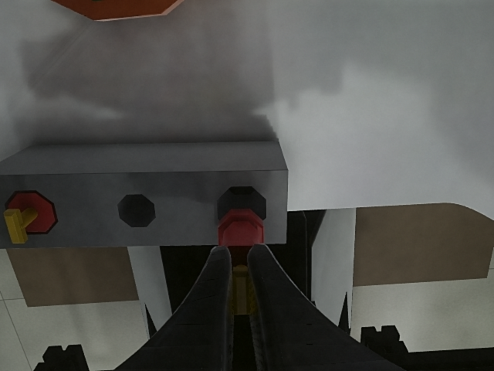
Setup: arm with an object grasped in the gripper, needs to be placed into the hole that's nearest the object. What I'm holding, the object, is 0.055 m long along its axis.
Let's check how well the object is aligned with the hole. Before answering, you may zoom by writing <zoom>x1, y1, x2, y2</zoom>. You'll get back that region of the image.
<zoom>110, 161, 320, 371</zoom>
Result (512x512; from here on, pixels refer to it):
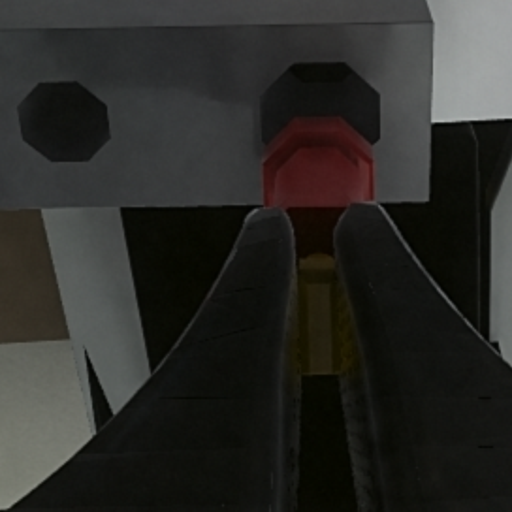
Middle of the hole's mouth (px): [320, 117]
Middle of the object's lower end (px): [318, 165]
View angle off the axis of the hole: 26°
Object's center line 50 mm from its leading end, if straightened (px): [315, 356]
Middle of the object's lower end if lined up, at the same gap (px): [320, 126]
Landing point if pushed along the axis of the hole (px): [318, 156]

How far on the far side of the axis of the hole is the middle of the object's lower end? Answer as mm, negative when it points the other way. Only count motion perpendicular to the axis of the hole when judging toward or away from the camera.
+8

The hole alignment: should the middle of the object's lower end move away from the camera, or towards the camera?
Towards

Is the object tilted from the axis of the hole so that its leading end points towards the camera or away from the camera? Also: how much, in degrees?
Away, 8°

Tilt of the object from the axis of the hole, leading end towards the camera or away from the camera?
Away
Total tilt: 8°
